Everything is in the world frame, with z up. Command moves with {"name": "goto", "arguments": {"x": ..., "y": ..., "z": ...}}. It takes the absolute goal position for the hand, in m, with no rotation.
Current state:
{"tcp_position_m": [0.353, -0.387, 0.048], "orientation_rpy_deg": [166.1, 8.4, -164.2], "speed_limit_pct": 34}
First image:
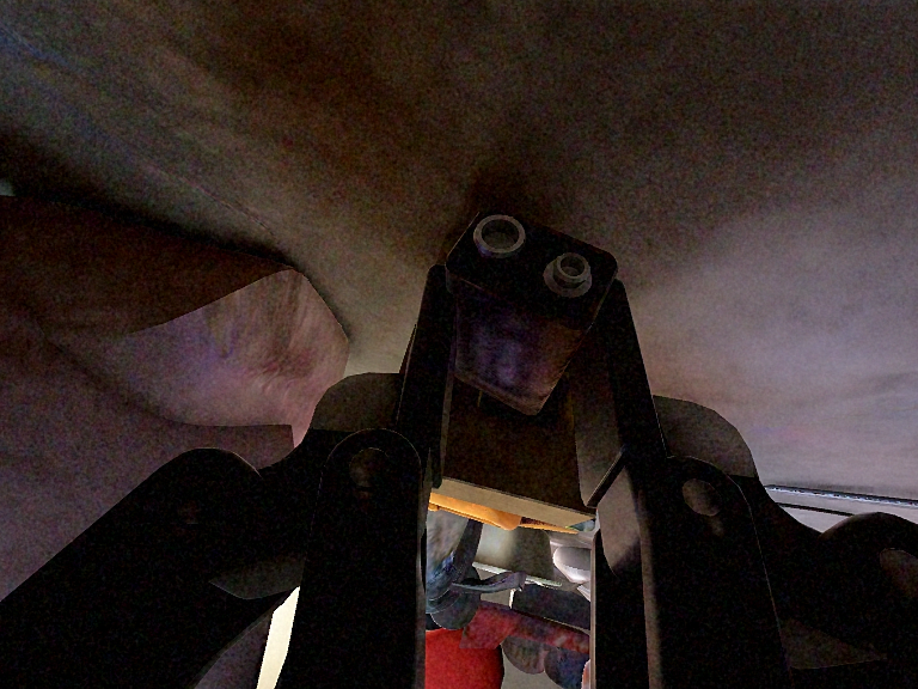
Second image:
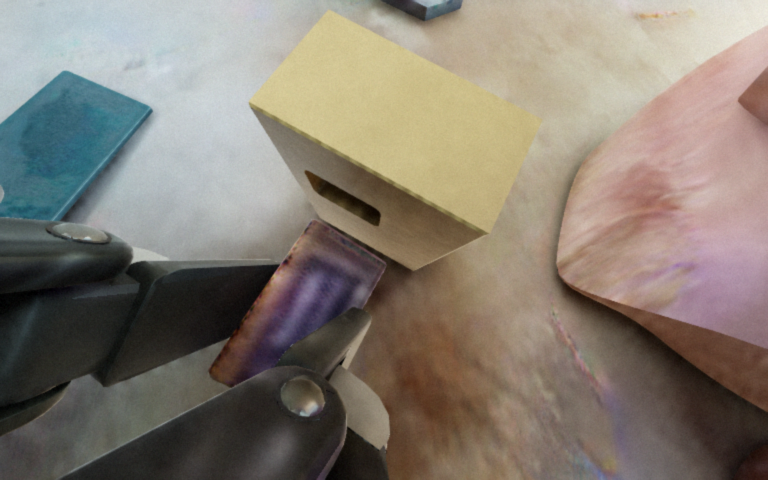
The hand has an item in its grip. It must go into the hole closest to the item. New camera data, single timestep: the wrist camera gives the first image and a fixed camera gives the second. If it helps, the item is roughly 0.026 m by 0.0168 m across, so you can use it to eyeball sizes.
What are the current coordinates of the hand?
[0.353, -0.387, 0.048]
